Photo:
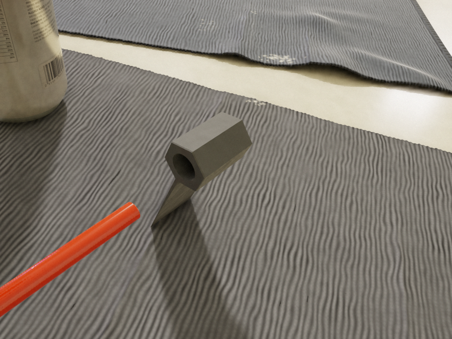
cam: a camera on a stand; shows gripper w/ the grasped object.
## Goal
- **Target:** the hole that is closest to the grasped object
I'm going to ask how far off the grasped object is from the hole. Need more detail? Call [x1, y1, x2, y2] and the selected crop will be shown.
[80, 100, 240, 260]
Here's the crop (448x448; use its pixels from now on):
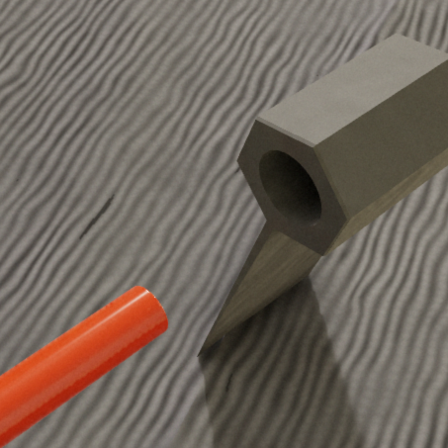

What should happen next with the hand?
Shift the grasped object 2.9 mm up in the image and 3.3 mm toward the camera. Then guide it straight in.

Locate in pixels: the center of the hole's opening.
(289, 189)

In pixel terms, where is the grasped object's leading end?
(150, 308)

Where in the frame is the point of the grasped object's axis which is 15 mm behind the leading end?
(58, 371)

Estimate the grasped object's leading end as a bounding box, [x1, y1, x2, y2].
[132, 285, 168, 331]

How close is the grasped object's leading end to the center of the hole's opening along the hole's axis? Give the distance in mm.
26.9 mm

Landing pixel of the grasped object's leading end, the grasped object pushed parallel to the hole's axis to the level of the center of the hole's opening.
(291, 211)

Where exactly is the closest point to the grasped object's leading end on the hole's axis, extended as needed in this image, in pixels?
(146, 285)

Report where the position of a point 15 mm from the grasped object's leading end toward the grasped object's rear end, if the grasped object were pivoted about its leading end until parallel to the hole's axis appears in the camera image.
(58, 372)
